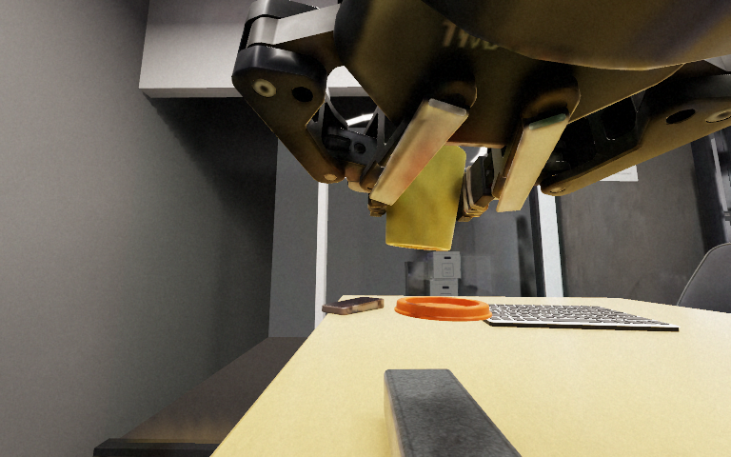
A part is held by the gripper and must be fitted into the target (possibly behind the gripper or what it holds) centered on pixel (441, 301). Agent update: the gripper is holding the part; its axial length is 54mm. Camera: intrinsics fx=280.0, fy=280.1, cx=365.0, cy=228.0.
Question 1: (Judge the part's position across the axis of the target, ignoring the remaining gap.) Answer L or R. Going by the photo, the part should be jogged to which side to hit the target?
R

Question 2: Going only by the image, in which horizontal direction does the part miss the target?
Leftward

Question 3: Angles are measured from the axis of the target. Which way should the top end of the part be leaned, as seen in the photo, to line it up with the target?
Left

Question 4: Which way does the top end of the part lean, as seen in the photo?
Right
